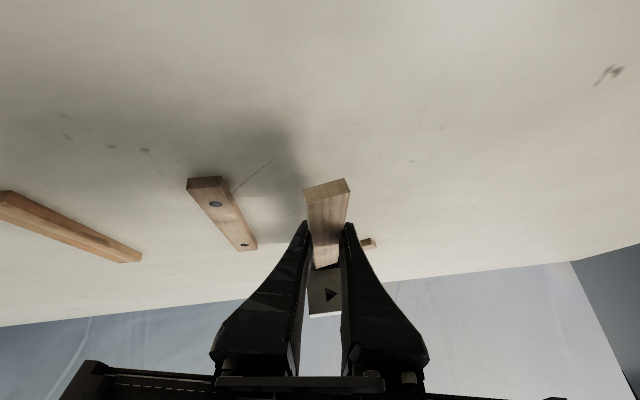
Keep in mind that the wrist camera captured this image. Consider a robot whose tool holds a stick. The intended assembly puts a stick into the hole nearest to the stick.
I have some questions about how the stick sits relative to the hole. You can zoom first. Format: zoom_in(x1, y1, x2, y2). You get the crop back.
zoom_in(290, 200, 390, 300)
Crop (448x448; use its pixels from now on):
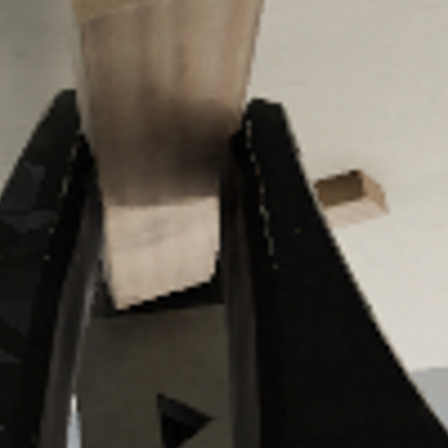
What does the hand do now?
Twist the stick 11° clockwise, as seen from its rear end. Then guide it straight in.
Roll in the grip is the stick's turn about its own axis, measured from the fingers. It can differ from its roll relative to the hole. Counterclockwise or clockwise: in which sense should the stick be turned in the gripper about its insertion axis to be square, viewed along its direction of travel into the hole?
Clockwise
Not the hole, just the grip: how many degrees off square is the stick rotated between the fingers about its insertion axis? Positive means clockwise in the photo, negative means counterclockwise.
-22°
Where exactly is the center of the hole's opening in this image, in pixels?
(160, 276)
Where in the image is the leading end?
(157, 275)
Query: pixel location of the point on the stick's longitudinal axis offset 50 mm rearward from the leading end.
(159, 181)
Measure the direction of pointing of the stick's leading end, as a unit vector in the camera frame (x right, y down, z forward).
[0.01, 0.47, 0.88]
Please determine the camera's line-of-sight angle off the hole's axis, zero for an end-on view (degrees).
14°
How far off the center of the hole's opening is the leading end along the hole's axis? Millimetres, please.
Hard to tell when looking along the axis: probably 0 to 8 mm. A side view would settle it.
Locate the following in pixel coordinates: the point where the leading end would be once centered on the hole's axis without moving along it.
(160, 274)
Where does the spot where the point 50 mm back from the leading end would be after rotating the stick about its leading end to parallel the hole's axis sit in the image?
(166, 180)
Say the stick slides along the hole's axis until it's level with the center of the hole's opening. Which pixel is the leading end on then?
(157, 276)
